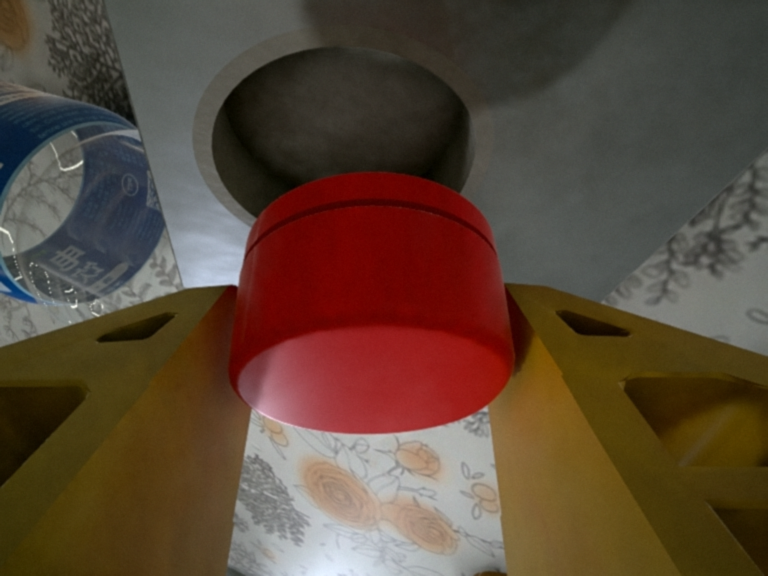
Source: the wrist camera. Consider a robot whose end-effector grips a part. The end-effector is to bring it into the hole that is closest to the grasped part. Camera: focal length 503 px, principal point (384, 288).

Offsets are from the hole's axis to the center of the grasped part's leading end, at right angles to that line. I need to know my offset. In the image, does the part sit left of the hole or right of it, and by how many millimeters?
Right of it, 2.8 mm
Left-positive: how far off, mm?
-2.8 mm
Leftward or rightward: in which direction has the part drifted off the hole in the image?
Rightward
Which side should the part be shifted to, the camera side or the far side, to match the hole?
The camera side, 5.2 mm.
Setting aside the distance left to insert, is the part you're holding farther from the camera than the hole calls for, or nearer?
Farther
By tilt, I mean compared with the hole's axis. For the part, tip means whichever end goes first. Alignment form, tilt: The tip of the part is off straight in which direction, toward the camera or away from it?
The tip is off straight by 2° away from the camera.
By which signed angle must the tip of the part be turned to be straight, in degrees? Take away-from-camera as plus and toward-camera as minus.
-2°
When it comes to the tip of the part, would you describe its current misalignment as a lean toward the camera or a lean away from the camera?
Away
